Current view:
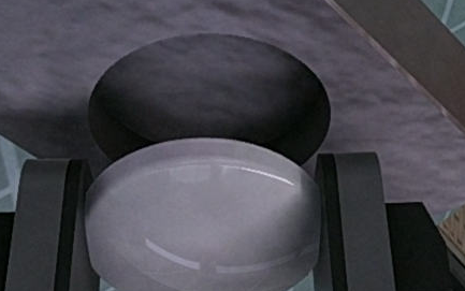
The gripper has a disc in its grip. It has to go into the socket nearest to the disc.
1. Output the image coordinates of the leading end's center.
[205, 189]
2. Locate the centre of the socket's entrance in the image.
[210, 120]
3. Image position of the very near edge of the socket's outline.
[211, 33]
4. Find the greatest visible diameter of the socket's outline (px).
242 px
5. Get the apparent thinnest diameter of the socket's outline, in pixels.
159 px
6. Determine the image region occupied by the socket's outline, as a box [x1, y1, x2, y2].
[87, 33, 329, 193]
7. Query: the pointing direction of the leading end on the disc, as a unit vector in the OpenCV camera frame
[-0.04, -0.64, 0.77]
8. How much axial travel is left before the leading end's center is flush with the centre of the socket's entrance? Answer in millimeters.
6.3 mm
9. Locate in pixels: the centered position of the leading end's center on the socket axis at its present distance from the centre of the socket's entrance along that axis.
[209, 160]
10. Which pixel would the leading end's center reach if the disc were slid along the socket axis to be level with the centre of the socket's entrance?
[206, 149]
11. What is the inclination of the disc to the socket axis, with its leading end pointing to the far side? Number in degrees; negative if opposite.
4
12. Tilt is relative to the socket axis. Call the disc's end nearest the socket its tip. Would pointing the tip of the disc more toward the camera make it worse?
No
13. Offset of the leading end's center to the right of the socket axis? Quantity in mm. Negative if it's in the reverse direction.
-0.5
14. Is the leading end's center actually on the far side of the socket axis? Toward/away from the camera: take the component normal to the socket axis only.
Yes
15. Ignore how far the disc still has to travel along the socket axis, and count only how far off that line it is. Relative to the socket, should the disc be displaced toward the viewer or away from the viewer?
Toward the viewer
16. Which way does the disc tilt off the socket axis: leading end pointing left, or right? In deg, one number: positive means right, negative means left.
0
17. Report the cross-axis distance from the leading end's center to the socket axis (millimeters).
5.8 mm
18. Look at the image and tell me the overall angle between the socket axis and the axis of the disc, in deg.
4°
